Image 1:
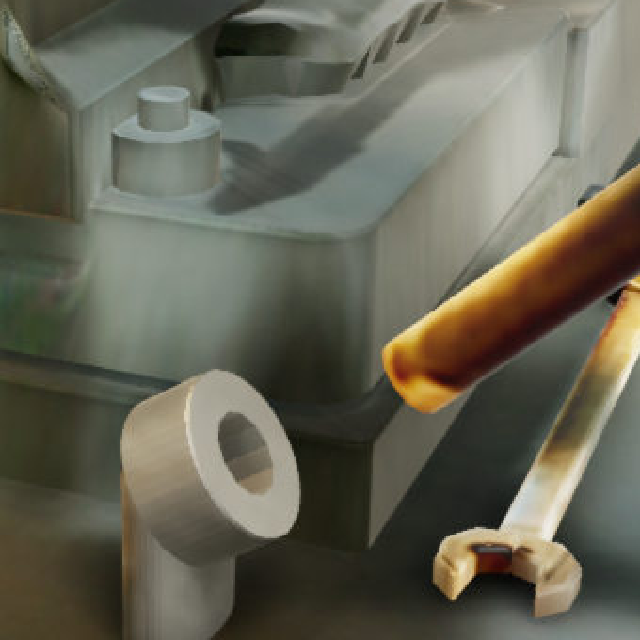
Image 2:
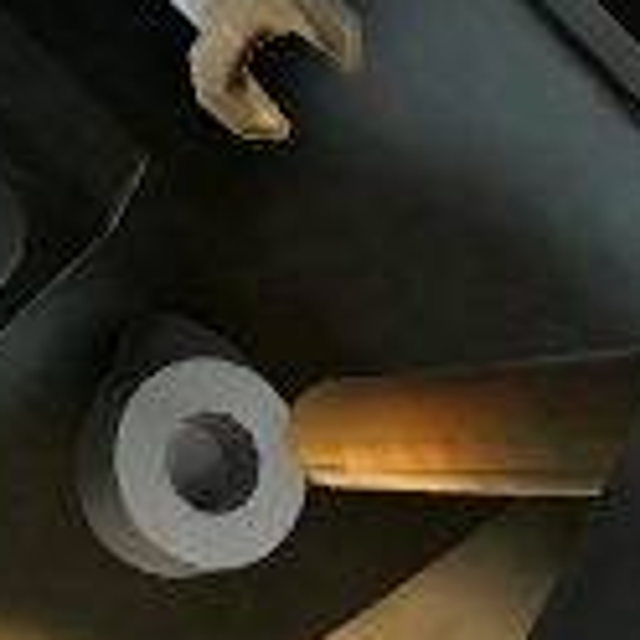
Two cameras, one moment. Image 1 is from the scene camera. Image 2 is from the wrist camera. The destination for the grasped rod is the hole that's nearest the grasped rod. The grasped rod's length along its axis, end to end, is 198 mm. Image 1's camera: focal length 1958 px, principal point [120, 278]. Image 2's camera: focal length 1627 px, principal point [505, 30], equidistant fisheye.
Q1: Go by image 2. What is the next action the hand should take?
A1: Swing the grasped rod's tail end 6 deg up in the image and 8 deg away from the camera, pivoting on its leading end. Then push it straight in.
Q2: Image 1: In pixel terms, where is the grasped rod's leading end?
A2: [411, 377]
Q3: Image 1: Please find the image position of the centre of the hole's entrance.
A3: [246, 453]
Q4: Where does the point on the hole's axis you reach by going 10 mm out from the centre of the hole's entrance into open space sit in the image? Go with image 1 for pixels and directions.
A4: [294, 431]
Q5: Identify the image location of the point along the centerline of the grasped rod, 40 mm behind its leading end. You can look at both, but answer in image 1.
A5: [613, 237]
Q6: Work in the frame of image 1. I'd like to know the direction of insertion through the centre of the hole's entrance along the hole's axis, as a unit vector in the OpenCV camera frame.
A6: [-0.75, 0.39, 0.53]
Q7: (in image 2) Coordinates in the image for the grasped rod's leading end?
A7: [334, 433]
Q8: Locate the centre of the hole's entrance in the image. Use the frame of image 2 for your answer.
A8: [213, 462]
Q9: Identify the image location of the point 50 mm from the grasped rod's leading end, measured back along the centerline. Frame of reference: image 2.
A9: [554, 426]
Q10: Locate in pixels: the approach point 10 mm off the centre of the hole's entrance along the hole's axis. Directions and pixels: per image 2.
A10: [246, 453]
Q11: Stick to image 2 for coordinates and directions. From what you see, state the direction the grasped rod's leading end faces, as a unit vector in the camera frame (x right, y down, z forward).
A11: [-0.50, 0.23, 0.83]
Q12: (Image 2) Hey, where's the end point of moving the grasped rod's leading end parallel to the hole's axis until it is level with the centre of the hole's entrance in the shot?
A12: [213, 466]
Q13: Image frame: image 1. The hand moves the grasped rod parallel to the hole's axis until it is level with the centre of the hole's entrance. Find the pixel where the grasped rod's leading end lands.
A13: [243, 451]
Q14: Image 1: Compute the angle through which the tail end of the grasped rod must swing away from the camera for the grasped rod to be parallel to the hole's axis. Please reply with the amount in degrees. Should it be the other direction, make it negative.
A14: 2
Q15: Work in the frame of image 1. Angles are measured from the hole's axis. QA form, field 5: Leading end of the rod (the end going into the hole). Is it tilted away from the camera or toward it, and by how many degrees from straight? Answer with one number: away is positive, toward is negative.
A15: 2°
